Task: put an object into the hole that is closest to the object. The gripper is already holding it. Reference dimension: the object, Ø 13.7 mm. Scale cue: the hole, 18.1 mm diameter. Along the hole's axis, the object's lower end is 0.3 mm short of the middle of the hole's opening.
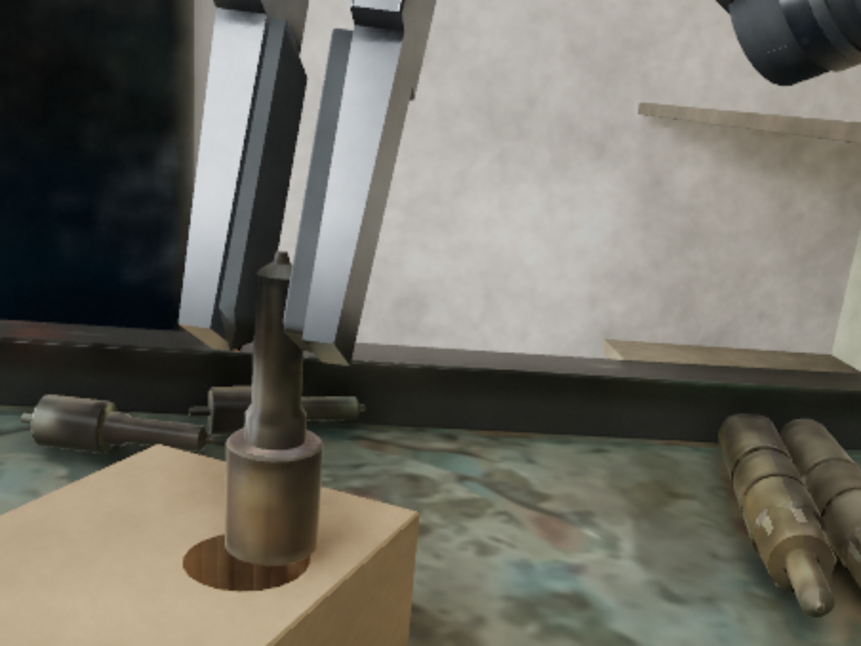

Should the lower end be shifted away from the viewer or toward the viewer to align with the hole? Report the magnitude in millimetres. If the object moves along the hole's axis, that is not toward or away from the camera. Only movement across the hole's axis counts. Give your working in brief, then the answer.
Lower end at (271, 544), hole at (247, 559)
Gap along the axis ≈ 0.3 mm
Pushed straight in, it lands at (271, 546)
Its miss has a component of 13.2 px away from the viewer
Scale that way ≈ 3.18 px/mm
Offset = 13.2 / 3.18 = 4.2 mm
Answer: toward, 4.2 mm
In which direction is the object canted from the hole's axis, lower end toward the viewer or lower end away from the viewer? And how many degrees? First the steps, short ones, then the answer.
Lower end at (271, 544)
30 mm back along its center line: (278, 356)
If it were straight, that would be at (278, 355)
The difference has a component of 0.9 px toward the viewer
At about 2.0 px/mm, that's 0.9 / 2.0 = 0.4 mm
Its back end leans asin(0.4 / 30) = 1° that way, so its lower end points away from the viewer
Answer: away, 1°
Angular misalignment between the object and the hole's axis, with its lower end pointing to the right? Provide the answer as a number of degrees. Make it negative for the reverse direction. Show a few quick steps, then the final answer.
Lower end at (271, 544)
30 mm back along its center line: (278, 356)
If it were straight, that would be at (278, 355)
The difference has a component of 0.0 px to the left
At about 7.22 px/mm, that's 0.0 / 7.22 = 0.0 mm
Its back end leans asin(0.0 / 30) = 0° that way
Answer: 0
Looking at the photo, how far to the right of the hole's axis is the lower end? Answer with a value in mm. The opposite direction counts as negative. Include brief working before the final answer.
Lower end at (271, 544), hole at (247, 559)
Gap along the axis ≈ 0.3 mm
Pushed straight in, it lands at (271, 546)
Its miss has a component of 23.9 px to the right
Scale that way ≈ 6.86 px/mm
Offset = 23.9 / 6.86 = 3.5 mm
Answer: 3.5
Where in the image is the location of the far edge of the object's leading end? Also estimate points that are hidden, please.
(271, 523)
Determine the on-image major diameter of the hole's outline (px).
127 px
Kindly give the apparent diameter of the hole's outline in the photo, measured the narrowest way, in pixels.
59 px
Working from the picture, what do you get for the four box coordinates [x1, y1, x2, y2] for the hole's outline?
[182, 532, 309, 591]
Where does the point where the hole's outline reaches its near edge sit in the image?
(245, 591)
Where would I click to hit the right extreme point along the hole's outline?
(310, 559)
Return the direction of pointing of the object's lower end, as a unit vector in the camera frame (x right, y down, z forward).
[-0.11, 0.94, 0.33]
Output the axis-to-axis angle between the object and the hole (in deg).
1°
